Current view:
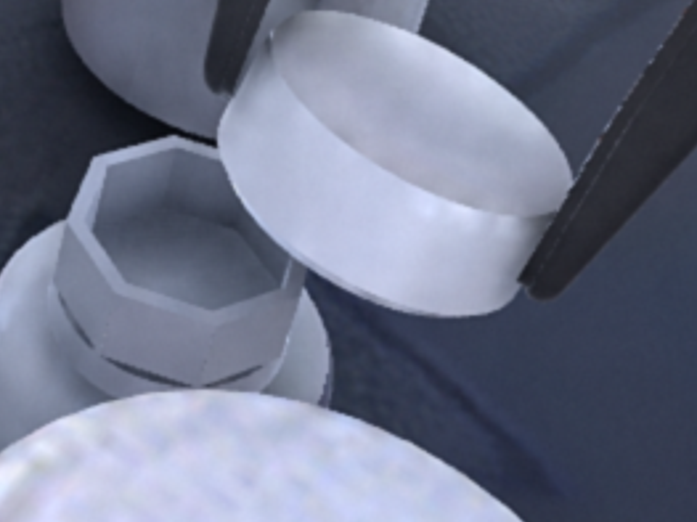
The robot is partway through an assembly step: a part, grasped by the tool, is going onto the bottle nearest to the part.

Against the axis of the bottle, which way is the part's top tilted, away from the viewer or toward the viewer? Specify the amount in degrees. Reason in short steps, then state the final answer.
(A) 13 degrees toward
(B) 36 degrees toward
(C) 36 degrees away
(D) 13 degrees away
If it were straight, the part would be seen about 49° from end-on
It's seen about 62° from end-on
Its top leans 62 - 49 = 13° away from the viewer, so its lower end points toward the viewer
=> D

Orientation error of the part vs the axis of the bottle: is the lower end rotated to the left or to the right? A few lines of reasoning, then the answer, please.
Lower end at (361, 211)
10 mm back along its center line: (416, 113)
If it were straight, that would be at (393, 119)
The difference has a component of 21.4 px to the right
At about 12.93 px/mm, that's 21.4 / 12.93 = 1.7 mm
Its top leans asin(1.7 / 10) = 10° that way, so its lower end points to the left
=> Left

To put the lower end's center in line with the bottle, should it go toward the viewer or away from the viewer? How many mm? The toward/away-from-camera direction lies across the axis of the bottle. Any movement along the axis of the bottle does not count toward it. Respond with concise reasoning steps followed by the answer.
Lower end at (361, 211), bottle at (193, 223)
Gap along the axis ≈ 8.2 mm
Pushed straight on, it lands at (337, 282)
Its miss has a component of 8.4 px toward the viewer
Scale that way ≈ 8.33 px/mm
Offset = 8.4 / 8.33 = 1.0 mm
=> 1.0 mm away

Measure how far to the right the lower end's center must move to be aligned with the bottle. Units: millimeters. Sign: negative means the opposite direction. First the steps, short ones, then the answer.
Lower end at (361, 211), bottle at (193, 223)
Gap along the axis ≈ 8.2 mm
Pushed straight on, it lands at (337, 282)
Its miss has a component of 154.6 px to the right
Scale that way ≈ 11.92 px/mm
Offset = 154.6 / 11.92 = 13.0 mm
=> -13.0

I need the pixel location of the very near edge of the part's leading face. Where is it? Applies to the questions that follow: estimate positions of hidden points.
(349, 303)

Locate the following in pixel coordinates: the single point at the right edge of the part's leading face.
(513, 289)

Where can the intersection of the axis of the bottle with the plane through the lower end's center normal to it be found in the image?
(212, 152)
